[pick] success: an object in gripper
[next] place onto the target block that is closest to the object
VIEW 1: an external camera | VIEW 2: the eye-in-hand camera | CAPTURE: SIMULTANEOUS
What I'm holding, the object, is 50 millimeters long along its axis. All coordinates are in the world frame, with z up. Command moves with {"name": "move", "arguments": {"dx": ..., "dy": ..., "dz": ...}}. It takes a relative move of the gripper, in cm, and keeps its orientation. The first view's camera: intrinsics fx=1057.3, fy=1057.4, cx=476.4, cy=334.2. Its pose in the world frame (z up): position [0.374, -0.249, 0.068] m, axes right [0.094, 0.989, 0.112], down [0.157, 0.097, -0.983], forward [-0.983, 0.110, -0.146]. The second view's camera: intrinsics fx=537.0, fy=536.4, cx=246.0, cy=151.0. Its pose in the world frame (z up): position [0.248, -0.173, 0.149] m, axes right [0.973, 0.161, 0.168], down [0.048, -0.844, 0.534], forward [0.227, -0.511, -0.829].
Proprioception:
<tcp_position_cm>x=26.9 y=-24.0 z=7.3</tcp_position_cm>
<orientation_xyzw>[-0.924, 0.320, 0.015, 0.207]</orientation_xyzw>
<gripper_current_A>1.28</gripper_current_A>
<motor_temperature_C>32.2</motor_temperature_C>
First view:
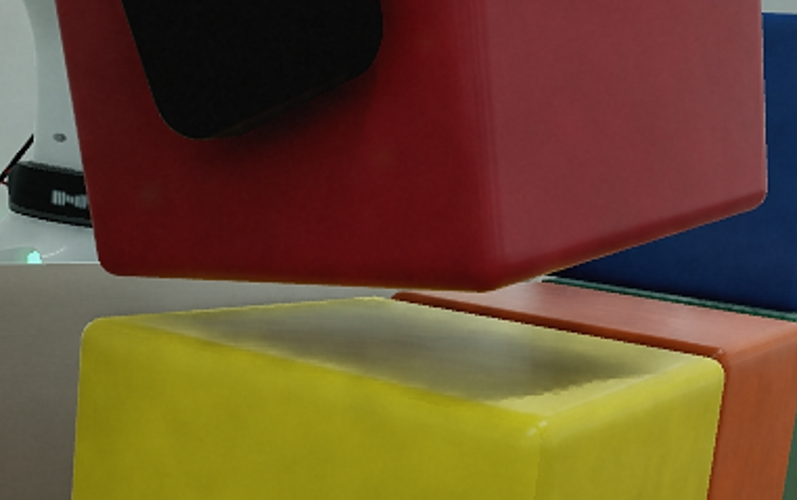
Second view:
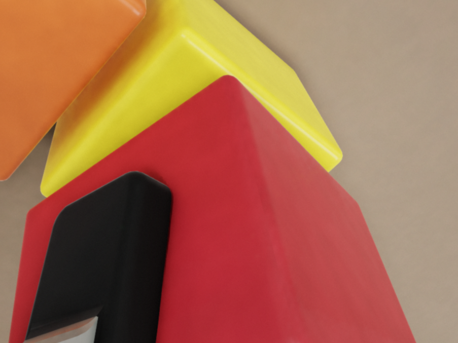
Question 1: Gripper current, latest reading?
1.28 A

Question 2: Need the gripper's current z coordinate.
7.3 cm

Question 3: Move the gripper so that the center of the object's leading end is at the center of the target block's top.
{"name": "move", "arguments": {"dx": 0.0, "dy": 0.0, "dz": -1.0}}

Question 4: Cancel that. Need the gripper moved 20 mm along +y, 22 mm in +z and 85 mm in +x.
{"name": "move", "arguments": {"dx": 8.5, "dy": 2.0, "dz": 2.2}}
